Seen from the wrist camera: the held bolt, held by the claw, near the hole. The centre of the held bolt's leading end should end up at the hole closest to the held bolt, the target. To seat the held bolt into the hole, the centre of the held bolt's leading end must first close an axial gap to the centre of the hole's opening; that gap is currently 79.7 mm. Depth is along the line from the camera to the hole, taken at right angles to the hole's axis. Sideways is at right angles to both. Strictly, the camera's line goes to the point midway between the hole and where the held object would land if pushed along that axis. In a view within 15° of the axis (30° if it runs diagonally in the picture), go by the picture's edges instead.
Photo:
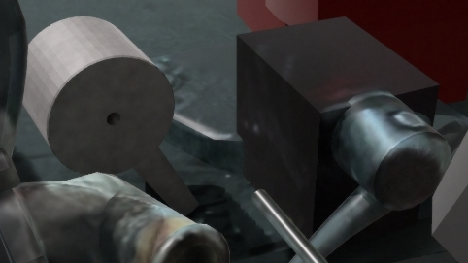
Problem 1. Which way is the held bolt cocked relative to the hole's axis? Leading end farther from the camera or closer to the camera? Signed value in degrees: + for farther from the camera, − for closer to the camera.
-5

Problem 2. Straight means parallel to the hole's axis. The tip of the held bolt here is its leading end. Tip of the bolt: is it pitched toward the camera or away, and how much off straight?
Toward, 5°

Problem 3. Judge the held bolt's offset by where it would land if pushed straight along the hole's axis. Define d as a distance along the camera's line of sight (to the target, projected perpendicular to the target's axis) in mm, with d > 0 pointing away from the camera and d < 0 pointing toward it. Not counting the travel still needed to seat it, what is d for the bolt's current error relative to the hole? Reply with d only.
-8.2

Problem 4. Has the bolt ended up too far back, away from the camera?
No

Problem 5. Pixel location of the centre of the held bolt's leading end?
[257, 194]

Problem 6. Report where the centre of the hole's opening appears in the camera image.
[113, 118]

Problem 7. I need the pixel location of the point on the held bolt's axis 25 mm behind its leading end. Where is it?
[311, 257]

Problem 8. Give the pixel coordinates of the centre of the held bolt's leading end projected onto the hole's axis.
[223, 254]

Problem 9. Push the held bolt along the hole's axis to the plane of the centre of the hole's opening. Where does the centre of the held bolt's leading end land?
[138, 71]
